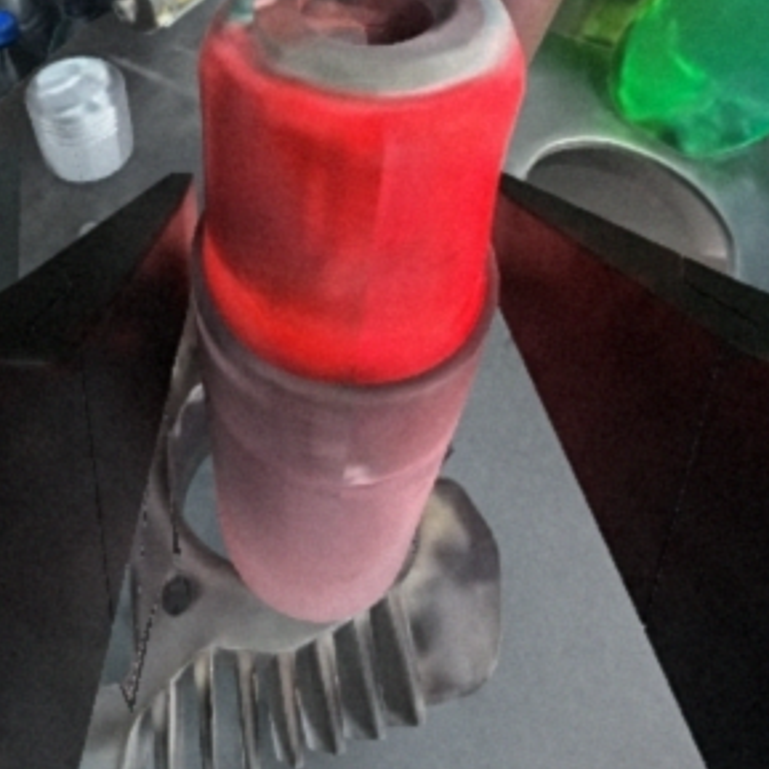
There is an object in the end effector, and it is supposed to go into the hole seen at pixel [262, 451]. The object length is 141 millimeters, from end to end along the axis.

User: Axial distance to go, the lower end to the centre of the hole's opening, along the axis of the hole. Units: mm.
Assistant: Can't tell exactly when looking along the axis: probably 0 to 10 mm. A look from the side would settle it.
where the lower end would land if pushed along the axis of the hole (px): [312, 503]
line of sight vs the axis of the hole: 15 degrees
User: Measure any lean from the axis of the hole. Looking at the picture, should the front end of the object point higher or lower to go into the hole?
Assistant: higher
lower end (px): [314, 499]
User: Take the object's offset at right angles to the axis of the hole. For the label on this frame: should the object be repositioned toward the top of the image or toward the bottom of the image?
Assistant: Top
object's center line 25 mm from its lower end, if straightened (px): [325, 470]
